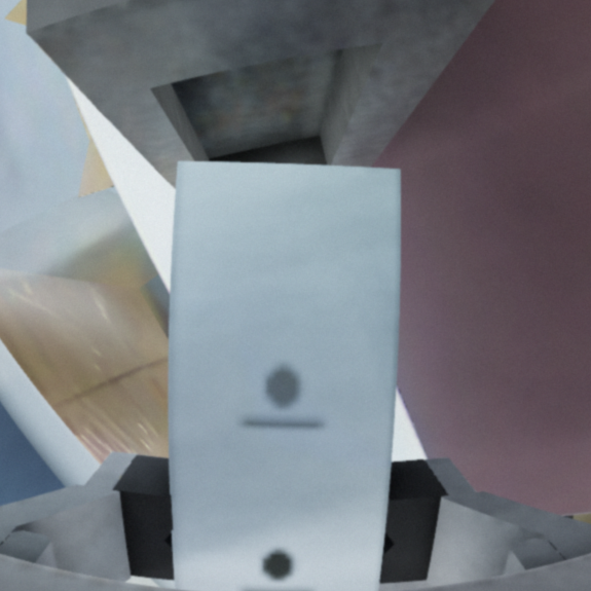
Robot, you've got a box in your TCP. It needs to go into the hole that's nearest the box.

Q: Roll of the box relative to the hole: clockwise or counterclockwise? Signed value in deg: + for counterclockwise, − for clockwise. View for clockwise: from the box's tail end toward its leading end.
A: 0.2

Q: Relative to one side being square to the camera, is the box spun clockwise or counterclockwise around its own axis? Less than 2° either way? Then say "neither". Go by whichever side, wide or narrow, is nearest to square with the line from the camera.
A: neither

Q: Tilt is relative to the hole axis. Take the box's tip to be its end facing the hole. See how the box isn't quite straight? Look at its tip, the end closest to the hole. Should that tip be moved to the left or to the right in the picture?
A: Left

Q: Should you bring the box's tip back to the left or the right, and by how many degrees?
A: The left, 14.5°

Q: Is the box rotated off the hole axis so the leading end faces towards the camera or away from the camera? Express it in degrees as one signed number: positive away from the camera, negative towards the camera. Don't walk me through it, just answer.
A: 0.4

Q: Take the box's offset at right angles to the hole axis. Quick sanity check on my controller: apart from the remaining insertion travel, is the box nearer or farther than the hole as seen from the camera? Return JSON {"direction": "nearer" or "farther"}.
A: {"direction": "farther"}
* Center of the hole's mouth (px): x=270, y=142
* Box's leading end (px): x=285, y=207
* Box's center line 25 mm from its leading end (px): x=281, y=317
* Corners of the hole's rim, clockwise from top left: x=149, y=88, x=382, y=42, x=328, y=170, x=215, y=194
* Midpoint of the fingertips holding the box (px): x=279, y=492
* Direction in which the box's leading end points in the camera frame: [0.03, -0.99, 0.11]
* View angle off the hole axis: 72.6°
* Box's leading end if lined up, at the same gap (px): x=285, y=206
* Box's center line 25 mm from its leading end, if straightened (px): x=309, y=314
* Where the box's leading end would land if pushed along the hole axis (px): x=271, y=145
